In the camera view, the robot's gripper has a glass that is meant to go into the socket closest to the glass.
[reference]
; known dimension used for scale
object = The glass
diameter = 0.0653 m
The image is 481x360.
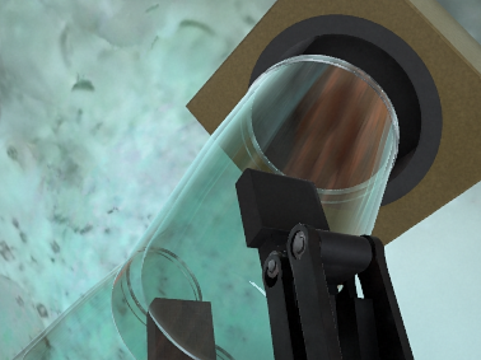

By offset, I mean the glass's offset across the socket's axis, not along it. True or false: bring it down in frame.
False
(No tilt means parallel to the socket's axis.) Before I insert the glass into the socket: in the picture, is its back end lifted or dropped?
Dropped
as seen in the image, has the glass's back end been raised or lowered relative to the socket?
it's been lowered.
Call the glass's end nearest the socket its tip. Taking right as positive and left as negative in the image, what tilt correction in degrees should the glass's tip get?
6°
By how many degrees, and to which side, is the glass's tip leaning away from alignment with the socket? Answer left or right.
6 degrees, left
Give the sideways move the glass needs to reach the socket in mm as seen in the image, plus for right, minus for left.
+3.4 mm
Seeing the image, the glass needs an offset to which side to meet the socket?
The right
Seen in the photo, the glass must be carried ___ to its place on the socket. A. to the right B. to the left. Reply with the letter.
A
